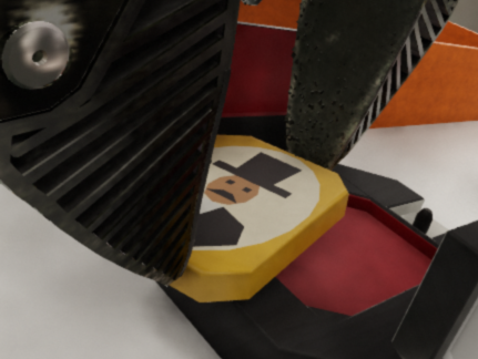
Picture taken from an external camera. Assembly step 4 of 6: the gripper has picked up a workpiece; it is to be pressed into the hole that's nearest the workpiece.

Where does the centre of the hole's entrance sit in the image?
(345, 240)
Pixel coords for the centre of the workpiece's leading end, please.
(229, 217)
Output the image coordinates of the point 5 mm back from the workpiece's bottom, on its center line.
(230, 198)
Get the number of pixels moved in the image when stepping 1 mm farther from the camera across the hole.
2.1
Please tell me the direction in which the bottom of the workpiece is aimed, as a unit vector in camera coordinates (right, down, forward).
[-0.19, 0.82, 0.55]
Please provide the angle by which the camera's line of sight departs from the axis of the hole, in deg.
60
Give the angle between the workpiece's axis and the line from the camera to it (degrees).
55
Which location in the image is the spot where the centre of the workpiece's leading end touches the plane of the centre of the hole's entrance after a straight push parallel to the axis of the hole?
(225, 233)
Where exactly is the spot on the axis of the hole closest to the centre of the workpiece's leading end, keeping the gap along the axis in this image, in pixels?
(350, 226)
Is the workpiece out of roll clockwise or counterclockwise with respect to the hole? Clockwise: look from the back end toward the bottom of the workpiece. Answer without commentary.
counterclockwise
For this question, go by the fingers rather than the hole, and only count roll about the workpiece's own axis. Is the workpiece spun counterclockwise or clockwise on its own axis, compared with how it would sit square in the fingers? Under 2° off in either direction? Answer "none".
none
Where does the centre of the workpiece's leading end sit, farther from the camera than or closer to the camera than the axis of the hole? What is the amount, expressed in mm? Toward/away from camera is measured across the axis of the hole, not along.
11 mm closer
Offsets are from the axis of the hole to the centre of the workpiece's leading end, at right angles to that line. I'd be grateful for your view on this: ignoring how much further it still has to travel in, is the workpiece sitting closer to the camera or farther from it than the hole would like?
closer
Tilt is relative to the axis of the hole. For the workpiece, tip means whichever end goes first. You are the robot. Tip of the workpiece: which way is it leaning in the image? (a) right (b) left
a
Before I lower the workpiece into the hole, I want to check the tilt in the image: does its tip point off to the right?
Yes
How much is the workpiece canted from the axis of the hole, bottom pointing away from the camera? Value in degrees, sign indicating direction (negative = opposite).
5
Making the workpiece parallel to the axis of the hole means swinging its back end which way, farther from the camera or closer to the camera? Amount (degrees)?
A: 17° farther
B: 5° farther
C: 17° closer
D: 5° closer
B
